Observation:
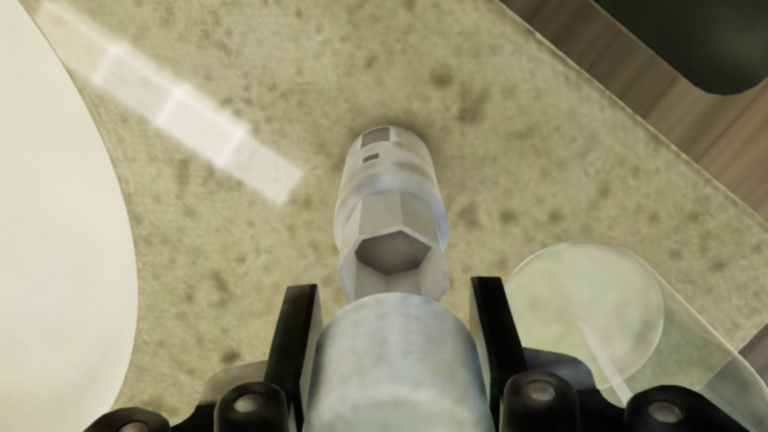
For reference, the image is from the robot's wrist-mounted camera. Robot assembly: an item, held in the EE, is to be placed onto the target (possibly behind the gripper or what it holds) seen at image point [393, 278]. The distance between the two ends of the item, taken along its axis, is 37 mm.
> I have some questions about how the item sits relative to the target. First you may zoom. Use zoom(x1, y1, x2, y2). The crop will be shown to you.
zoom(240, 92, 580, 432)
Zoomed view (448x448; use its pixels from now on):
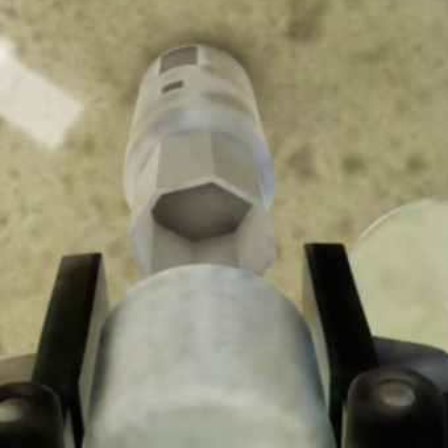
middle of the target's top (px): [202, 245]
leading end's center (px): [205, 353]
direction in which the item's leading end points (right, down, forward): [0.02, -0.34, 0.94]
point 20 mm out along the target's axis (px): [204, 290]
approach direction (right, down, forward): [0.00, -0.32, 0.95]
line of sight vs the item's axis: 32°
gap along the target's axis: 35 mm
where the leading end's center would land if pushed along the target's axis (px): [202, 263]

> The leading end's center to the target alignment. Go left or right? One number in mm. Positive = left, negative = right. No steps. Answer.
0

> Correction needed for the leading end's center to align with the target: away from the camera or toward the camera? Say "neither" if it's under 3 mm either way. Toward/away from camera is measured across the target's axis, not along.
toward
